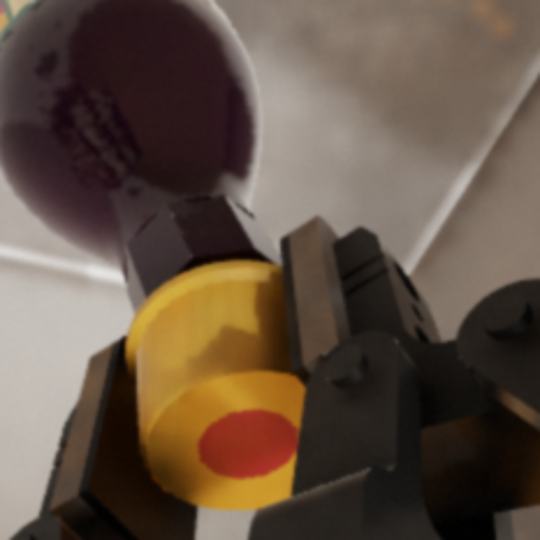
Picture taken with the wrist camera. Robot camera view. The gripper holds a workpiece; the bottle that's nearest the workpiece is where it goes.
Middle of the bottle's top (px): (221, 314)
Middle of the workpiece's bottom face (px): (232, 344)
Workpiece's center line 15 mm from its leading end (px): (244, 417)
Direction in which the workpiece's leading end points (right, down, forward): [-0.10, -0.55, 0.83]
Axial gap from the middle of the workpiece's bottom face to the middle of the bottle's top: 7.1 mm
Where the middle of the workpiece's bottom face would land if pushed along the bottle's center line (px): (218, 315)
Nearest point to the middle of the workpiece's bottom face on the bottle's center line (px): (235, 342)
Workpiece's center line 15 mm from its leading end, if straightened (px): (264, 412)
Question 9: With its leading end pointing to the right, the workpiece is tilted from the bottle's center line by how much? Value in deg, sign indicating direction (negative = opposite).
11
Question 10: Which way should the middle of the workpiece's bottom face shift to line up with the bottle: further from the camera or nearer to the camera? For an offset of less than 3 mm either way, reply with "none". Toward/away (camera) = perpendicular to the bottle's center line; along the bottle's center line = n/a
none
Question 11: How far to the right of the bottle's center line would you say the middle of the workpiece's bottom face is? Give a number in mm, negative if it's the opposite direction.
-0.5
